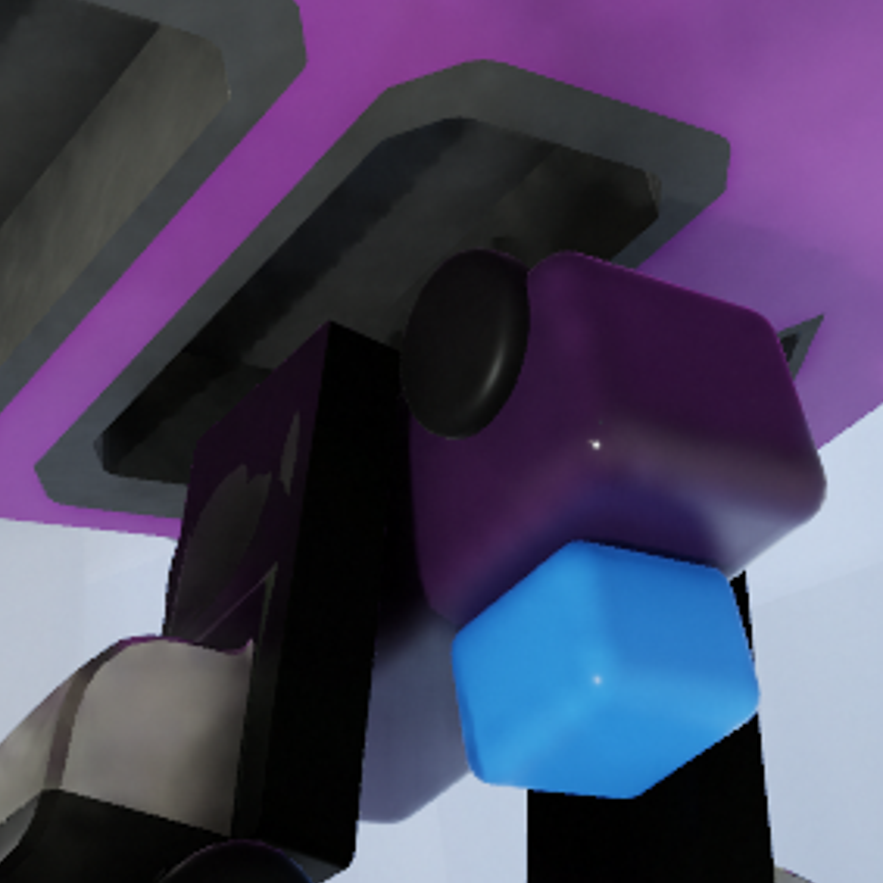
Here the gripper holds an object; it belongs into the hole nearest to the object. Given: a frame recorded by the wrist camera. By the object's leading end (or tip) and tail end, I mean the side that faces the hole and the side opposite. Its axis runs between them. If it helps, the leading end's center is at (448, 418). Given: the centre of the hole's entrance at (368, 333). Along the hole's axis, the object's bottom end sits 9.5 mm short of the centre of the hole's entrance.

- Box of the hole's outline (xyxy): [67, 101, 695, 504]
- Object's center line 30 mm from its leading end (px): (508, 781)
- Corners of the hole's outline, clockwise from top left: (418, 101), (695, 185), (331, 504), (67, 469)
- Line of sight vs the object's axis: 59 deg
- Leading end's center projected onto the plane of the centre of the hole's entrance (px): (430, 322)

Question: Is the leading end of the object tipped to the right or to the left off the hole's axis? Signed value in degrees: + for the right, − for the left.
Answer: 1

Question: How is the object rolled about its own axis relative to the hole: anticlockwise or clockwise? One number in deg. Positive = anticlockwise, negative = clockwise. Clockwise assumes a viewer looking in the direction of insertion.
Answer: -1

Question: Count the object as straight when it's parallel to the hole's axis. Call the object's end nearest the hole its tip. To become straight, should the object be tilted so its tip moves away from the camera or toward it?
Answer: It should be tilted so its tip moves toward the camera.

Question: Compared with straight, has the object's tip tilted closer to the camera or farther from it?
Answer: Farther from the camera.

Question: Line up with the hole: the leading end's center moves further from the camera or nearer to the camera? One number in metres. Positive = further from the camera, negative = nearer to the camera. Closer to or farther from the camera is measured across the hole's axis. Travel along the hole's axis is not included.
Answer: 0.000
